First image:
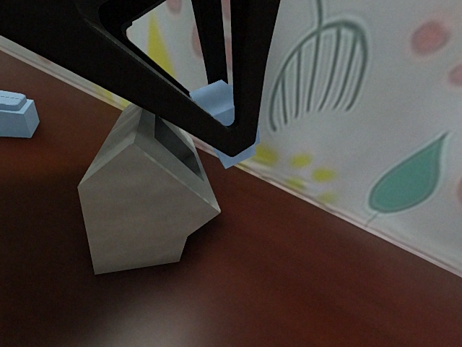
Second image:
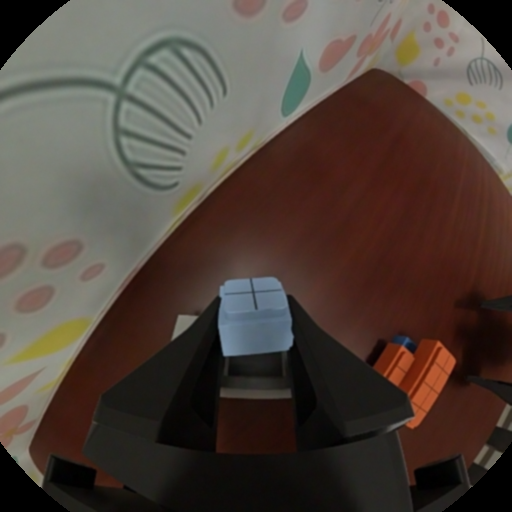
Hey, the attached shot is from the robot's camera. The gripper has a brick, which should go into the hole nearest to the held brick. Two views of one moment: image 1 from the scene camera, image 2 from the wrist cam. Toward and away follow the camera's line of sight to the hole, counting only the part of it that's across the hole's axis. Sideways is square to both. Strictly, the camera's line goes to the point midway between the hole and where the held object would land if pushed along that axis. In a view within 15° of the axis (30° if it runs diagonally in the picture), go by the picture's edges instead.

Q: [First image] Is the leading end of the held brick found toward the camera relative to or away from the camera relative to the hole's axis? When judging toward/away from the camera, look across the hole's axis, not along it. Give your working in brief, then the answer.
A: The first image: leading end at [207, 131], hole at [179, 147]
The second image: leading end at [254, 331], hole at [255, 350]
Let g be the gap along the axis, d the offset away from the first image's camera, and s the offset downward in the first image
s ≈ 2.5 mm
In the first image it looks 16.5 mm out along the axis: 0.97 g + 0.23 d = 16.5
In the second image it looks -0.2 mm across the axis (right is positive): -0.9 d + 0.44 s = -0.2
Solving: g = 16.7 mm, d = 1.4 mm
So: Away
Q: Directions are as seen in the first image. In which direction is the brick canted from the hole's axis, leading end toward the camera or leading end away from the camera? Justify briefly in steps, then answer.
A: If it were straight, the brick would be seen about 88° from end-on
It's seen about 95° from end-on
Its rear end leans 95 - 88 = 7° away from the camera, so its leading end points toward the camera
So: Toward
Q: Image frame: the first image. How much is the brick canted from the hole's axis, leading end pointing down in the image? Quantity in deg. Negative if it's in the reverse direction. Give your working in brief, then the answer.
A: Leading end at [207, 131]
10 mm back along its center line: [224, 124]
If it were straight, that would be at [222, 120]
The difference has a component of 4.4 px down in the image
At about 1.94 px/mm, that's 4.4 / 1.94 = 2.3 mm
Its rear end leans asin(2.3 / 10) = 13° that way, so its leading end points up in the image
So: -13
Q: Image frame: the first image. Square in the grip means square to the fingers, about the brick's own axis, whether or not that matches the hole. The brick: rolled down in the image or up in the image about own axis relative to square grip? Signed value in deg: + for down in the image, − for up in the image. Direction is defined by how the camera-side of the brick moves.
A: 6
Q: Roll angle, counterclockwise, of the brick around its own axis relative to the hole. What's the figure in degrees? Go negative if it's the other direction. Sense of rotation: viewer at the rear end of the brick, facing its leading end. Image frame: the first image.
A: 8
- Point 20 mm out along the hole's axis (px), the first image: [209, 124]
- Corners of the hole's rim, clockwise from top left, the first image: [155, 113], [193, 152], [204, 182], [154, 137]
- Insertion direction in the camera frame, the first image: [-0.80, 0.59, 0.08]
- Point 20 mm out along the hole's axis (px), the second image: [254, 332]
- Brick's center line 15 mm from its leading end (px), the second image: [253, 308]
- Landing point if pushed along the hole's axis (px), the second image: [254, 345]
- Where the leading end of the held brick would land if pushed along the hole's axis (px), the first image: [183, 150]
